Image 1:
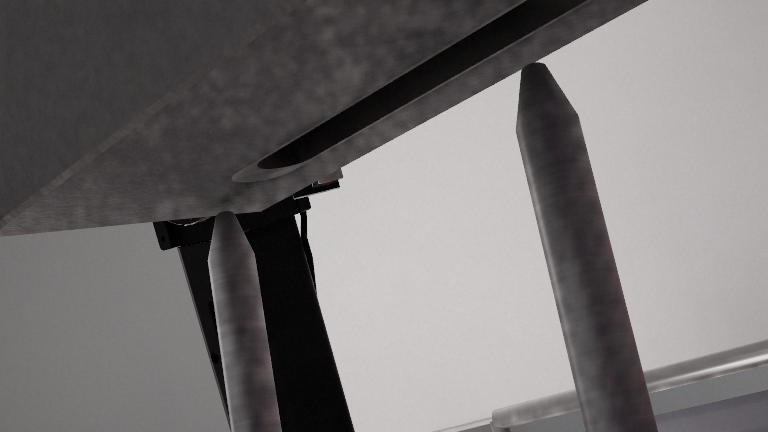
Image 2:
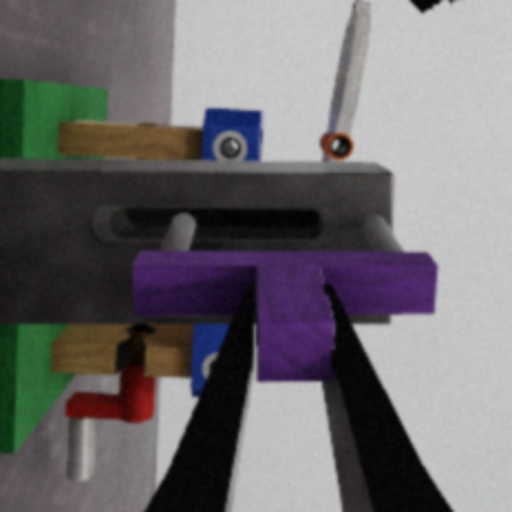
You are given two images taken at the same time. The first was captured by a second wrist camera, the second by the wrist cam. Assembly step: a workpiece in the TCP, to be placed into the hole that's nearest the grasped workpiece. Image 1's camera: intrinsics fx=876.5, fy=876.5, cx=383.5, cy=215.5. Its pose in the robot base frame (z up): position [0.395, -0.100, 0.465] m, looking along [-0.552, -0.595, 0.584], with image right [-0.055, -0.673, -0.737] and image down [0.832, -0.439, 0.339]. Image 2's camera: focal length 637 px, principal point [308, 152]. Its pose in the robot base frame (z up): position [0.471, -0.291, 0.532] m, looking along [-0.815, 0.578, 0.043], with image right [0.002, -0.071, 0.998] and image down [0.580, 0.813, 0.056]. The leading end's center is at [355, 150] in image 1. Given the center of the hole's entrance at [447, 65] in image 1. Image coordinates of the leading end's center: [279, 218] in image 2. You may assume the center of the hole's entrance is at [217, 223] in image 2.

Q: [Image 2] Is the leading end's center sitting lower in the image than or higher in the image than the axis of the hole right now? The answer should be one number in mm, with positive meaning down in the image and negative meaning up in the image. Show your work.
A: Leading end at [279, 218], hole at [217, 223]
Gap along the axis ≈ 2.9 mm
Pushed straight in, it lands at [279, 216]
Its miss has a component of 6.9 px up in the image
Scale that way ≈ 3.22 px/mm
Offset = 6.9 / 3.22 = 2.1 mm
Answer: -2.1
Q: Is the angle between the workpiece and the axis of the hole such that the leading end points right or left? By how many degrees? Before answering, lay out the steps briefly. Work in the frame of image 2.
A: Leading end at [279, 218]
50 mm back along its center line: [287, 285]
If it were straight, that would be at [277, 255]
The difference has a component of 9.8 px right
At about 4.41 px/mm, that's 9.8 / 4.41 = 2.2 mm
Its rear end leans asin(2.2 / 50) = 3° that way, so its leading end points left
Answer: 3° left
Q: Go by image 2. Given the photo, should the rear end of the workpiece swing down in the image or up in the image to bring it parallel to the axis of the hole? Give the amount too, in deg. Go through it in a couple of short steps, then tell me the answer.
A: Leading end at [279, 218]
50 mm back along its center line: [287, 285]
If it were straight, that would be at [277, 255]
The difference has a component of 30.1 px down in the image
At about 4.36 px/mm, that's 30.1 / 4.36 = 6.9 mm
Its rear end leans asin(6.9 / 50) = 8° that way, so its leading end points up in the image
Answer: 8° up
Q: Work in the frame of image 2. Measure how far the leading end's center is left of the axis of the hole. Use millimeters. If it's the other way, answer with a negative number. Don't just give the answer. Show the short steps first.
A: Leading end at [279, 218], hole at [217, 223]
Gap along the axis ≈ 2.9 mm
Pushed straight in, it lands at [279, 216]
Its miss has a component of 62.0 px right
Scale that way ≈ 3.25 px/mm
Offset = 62.0 / 3.25 = 19.1 mm
Answer: -19.1
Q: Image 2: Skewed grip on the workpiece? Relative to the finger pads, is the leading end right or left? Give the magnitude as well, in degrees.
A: 0°
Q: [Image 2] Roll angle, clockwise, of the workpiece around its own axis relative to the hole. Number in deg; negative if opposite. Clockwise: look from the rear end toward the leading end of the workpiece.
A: 1
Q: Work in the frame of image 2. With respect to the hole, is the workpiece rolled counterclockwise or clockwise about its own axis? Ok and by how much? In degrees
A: 1° clockwise
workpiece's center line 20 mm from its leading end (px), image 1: [383, 298]
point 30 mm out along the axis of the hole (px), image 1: [532, 311]
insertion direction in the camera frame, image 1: [-0.31, -0.94, 0.16]
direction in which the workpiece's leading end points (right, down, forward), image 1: [-0.18, -0.95, 0.23]
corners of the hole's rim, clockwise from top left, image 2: [109, 207], [323, 209], [323, 239], [109, 238]
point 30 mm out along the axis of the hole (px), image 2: [205, 244]
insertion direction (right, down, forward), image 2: [-0.04, -0.07, 1.00]
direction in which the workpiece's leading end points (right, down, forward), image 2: [-0.08, -0.21, 0.98]
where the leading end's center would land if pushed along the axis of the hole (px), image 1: [349, 130]
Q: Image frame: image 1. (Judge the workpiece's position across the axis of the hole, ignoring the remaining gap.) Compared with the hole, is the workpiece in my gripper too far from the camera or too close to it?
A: It's too far from the camera.
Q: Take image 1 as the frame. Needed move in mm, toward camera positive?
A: 13.1 mm
